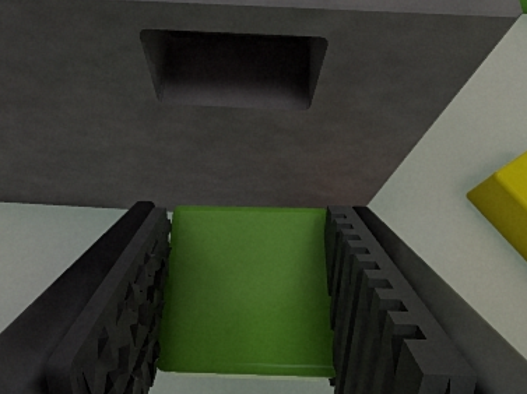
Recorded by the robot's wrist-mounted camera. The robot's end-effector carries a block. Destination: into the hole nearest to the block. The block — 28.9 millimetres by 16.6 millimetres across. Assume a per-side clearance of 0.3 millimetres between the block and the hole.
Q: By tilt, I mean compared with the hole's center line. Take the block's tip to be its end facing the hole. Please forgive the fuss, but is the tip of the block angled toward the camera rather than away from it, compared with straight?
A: No

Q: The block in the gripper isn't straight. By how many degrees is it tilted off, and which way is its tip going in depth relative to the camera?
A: 4°, tip away from the camera

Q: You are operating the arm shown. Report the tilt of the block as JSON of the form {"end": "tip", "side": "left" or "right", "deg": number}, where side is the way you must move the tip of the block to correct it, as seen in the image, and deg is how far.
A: {"end": "tip", "side": "right", "deg": 2}

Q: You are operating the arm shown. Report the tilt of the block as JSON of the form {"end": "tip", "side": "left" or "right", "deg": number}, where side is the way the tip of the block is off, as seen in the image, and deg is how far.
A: {"end": "tip", "side": "left", "deg": 2}

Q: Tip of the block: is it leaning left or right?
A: Left.

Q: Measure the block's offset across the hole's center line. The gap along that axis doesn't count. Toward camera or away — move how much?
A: 19.2 mm toward the camera.

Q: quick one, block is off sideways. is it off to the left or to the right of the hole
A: to the right
